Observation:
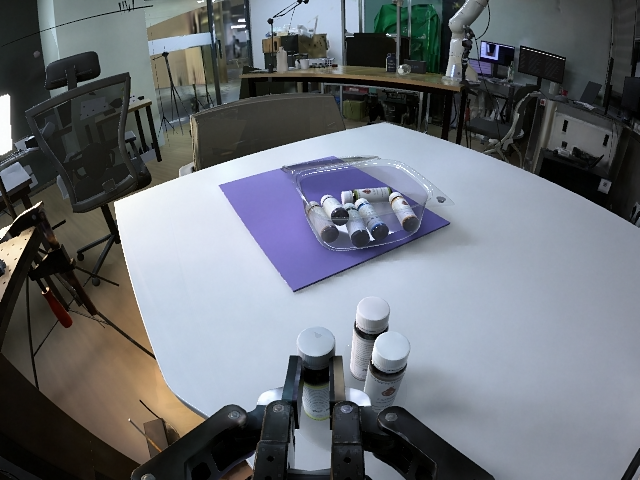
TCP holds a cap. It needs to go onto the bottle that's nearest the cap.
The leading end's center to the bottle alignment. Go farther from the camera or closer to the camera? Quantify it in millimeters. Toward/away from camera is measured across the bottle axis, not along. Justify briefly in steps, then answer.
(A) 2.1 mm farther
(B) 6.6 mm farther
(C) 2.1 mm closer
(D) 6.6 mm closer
Leading end at (316, 354), bottle at (316, 360)
Gap along the axis ≈ 2.8 mm
Pushed straight on, it lands at (316, 356)
Its miss has a component of 3.0 px farther from the camera
Scale that way ≈ 1.43 px/mm
Offset = 3.0 / 1.43 = 2.1 mm
Answer: C
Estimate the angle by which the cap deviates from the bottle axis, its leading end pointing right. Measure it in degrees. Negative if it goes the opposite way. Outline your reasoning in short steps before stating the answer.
Leading end at (316, 354)
10 mm back along its center line: (316, 344)
If it were straight, that would be at (315, 344)
The difference has a component of 0.3 px right
At about 1.82 px/mm, that's 0.3 / 1.82 = 0.2 mm
Its rear end leans asin(0.2 / 10) = 1° that way, so its leading end points left
Answer: -1
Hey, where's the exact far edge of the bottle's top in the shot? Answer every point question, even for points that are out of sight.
(315, 348)
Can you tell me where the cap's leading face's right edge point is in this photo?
(335, 353)
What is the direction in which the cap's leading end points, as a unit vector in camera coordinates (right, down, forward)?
[0.01, 0.81, 0.58]
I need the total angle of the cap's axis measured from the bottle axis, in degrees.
1°
